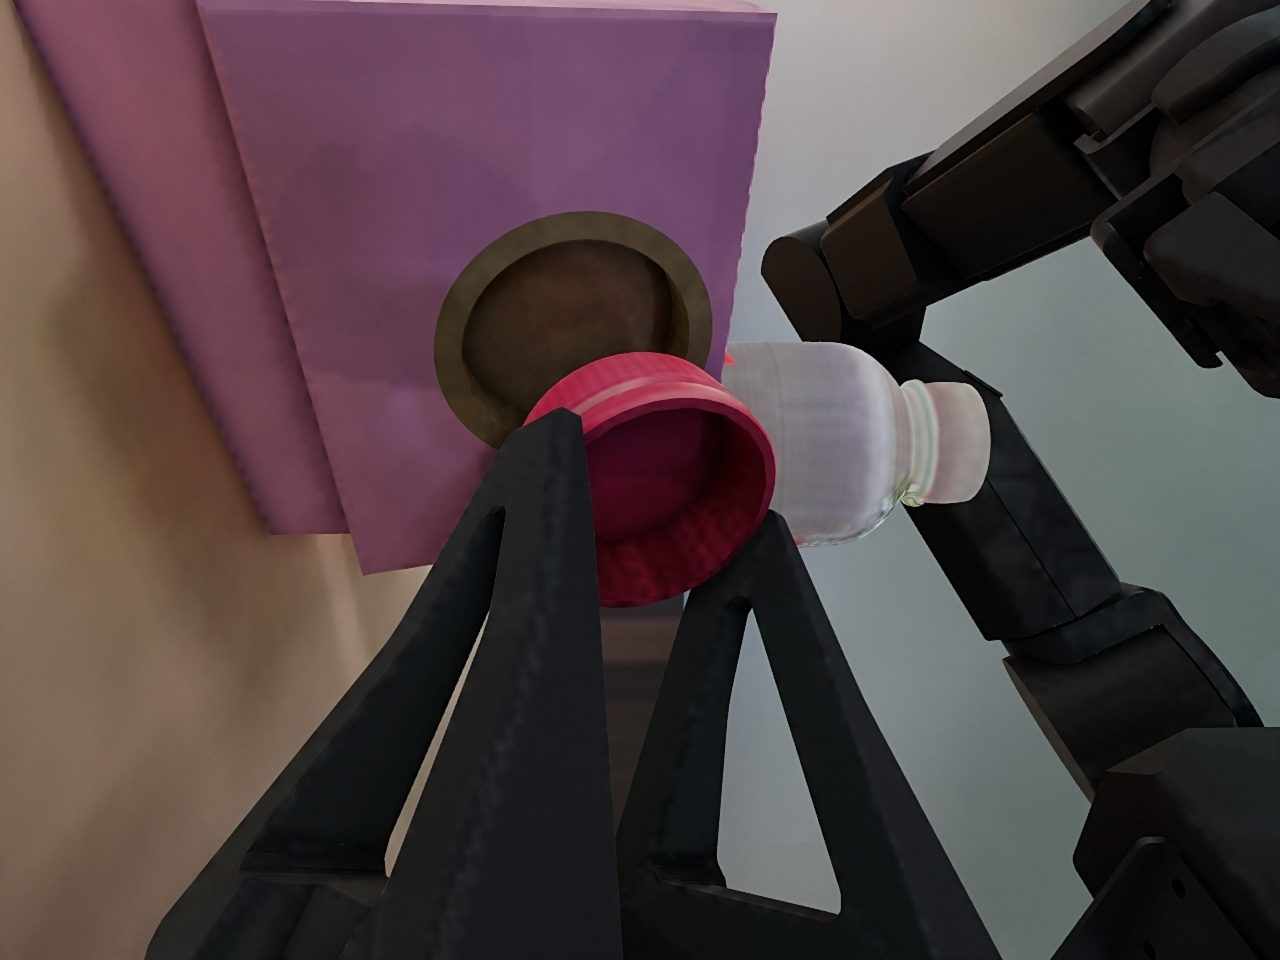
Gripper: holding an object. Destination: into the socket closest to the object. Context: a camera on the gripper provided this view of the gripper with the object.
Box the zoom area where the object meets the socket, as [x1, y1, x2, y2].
[230, 180, 780, 730]
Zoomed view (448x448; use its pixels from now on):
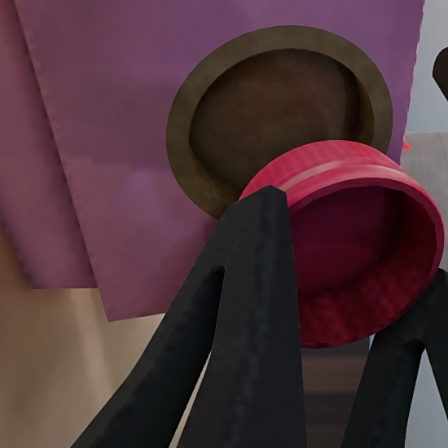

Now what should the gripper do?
Tilt the object's rear end 4° to the left and 2° away from the viewer, pivoting on its leading end. Move the object 10.4 mm toward the viewer. Then guide it straight in.

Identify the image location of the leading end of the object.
[319, 220]

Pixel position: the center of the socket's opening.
[285, 140]

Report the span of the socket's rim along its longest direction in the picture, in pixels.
190 px

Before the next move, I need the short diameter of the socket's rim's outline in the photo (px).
163 px

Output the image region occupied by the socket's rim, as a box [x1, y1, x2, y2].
[188, 48, 374, 216]

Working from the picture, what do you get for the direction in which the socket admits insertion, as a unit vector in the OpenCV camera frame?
[-0.27, -0.63, 0.73]

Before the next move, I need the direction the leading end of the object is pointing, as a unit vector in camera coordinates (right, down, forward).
[-0.33, -0.58, 0.75]

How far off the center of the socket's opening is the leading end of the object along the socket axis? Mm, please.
18.0 mm
